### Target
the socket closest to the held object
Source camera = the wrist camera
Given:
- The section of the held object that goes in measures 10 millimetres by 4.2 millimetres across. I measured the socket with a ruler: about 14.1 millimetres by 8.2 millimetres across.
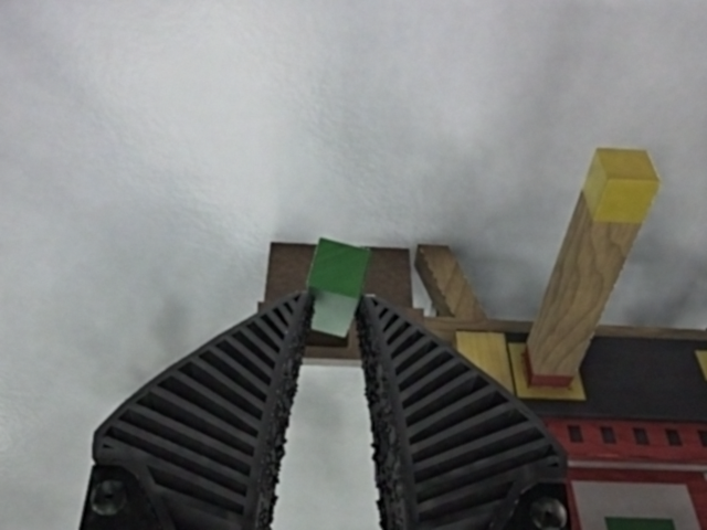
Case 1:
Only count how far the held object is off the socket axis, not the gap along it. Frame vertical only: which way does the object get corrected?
Toward the top
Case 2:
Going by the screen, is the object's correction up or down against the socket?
The correction is up on the screen.
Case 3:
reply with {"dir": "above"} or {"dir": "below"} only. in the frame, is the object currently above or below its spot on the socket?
{"dir": "below"}
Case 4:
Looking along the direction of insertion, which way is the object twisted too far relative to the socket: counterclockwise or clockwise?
clockwise
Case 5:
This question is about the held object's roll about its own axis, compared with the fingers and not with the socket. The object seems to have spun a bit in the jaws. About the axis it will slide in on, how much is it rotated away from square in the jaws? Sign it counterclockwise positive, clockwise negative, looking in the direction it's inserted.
-12°
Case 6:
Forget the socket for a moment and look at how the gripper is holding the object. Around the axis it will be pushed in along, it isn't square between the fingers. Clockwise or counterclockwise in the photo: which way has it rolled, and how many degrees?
clockwise, 12 degrees
